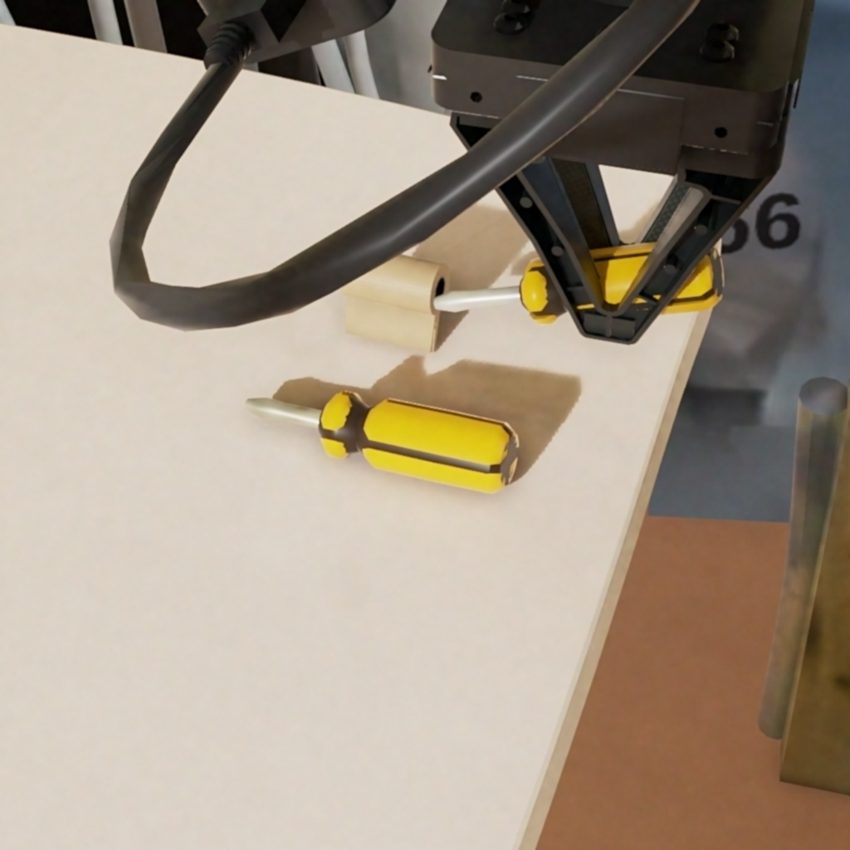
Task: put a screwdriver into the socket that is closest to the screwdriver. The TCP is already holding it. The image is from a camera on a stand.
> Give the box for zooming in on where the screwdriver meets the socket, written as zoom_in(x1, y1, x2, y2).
zoom_in(380, 230, 550, 400)
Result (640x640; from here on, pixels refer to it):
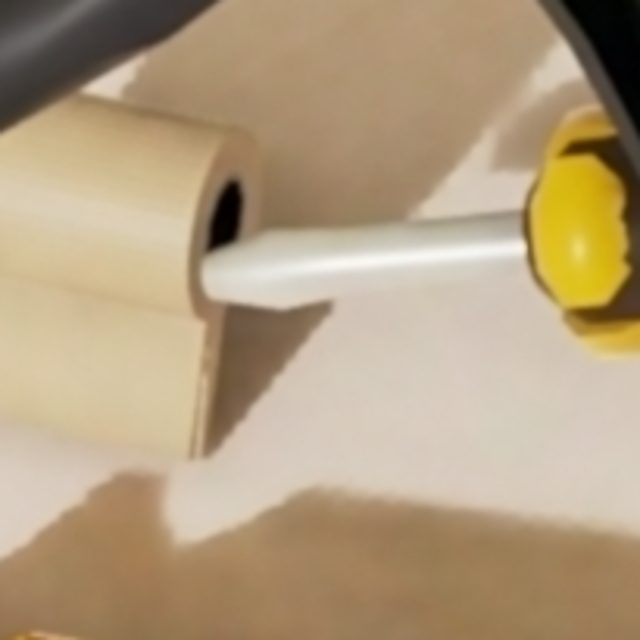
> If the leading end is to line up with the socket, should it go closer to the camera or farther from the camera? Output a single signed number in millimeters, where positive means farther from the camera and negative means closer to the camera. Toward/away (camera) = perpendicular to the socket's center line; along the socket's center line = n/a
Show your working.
Leading end at (211, 276), socket at (225, 225)
Gap along the axis ≈ 1.2 mm
Pushed straight in, it lands at (195, 272)
Its miss has a component of 19.4 px closer to the camera
Scale that way ≈ 4.71 px/mm
Offset = 19.4 / 4.71 = 4.1 mm
=> +4.1
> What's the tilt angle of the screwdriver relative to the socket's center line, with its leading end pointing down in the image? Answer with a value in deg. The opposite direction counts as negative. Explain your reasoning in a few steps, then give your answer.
Leading end at (211, 276)
30 mm back along its center line: (618, 229)
If it were straight, that would be at (624, 367)
The difference has a component of 133.2 px up in the image
At about 15.04 px/mm, that's 133.2 / 15.04 = 8.9 mm
Its tail end leans asin(8.9 / 30) = 17° that way, so its leading end points down in the image
=> +17
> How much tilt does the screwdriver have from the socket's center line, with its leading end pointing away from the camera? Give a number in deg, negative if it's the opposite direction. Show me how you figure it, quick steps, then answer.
If it were straight, the screwdriver would be seen about 71° from end-on
It's seen about 65° from end-on
Its tail end leans 71 - 65 = 6° closer to the camera, so its leading end points farther from the camera
=> +6
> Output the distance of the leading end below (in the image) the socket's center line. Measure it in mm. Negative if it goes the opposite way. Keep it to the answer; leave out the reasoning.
+3.6
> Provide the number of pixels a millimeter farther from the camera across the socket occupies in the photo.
4.7
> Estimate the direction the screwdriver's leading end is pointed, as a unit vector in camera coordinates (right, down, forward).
[-0.90, 0.07, 0.43]
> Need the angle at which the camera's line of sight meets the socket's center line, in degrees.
71°
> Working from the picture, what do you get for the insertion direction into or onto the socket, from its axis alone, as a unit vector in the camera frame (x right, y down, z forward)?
[-0.92, -0.23, 0.31]
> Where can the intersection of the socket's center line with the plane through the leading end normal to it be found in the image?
(241, 228)
